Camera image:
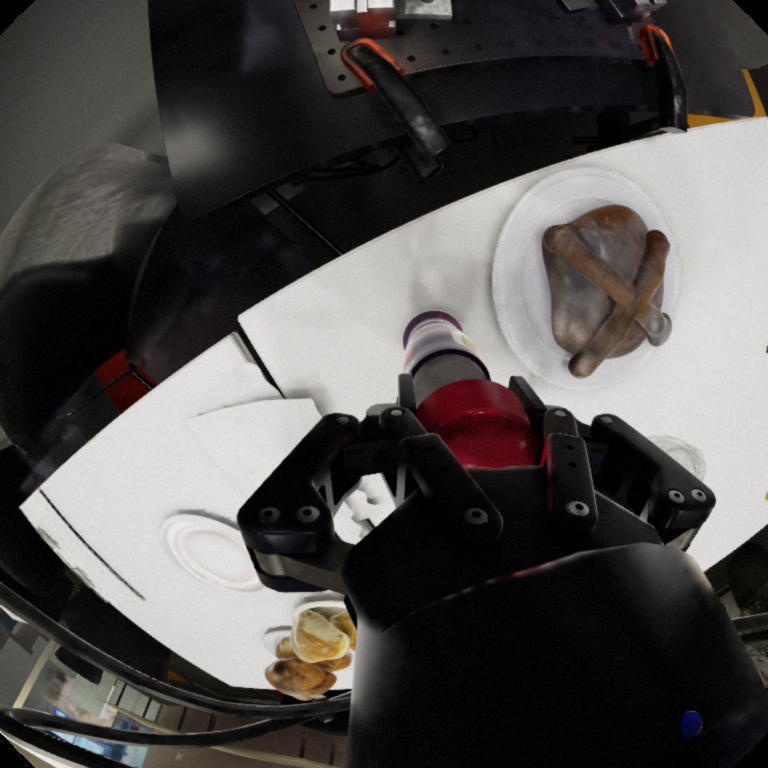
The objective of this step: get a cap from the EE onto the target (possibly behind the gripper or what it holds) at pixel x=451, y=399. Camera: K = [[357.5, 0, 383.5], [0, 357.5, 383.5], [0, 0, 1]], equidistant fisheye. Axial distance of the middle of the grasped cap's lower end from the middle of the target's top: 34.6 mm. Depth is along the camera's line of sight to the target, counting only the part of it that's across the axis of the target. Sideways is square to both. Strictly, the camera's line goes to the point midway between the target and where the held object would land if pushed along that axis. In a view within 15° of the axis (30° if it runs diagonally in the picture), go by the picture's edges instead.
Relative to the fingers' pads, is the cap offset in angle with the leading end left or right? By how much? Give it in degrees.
0.1 degrees left
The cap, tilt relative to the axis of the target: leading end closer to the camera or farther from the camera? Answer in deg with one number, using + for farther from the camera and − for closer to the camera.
-6.9
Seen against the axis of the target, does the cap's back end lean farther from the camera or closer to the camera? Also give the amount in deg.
6.9 degrees farther
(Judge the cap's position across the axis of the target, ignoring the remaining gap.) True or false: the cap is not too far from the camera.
True
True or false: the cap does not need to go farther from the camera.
False
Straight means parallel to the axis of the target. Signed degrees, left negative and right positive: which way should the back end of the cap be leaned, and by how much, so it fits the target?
+2.6°
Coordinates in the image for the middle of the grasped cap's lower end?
(468, 429)
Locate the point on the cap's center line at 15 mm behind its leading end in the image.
(474, 452)
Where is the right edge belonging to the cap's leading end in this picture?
(524, 412)
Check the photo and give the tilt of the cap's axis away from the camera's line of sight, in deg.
39.8
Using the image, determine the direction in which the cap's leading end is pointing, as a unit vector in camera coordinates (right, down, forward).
[0.04, -0.52, 0.86]
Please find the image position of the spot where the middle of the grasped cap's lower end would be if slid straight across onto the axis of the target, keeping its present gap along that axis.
(462, 435)
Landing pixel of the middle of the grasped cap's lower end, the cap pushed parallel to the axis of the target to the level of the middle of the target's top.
(457, 394)
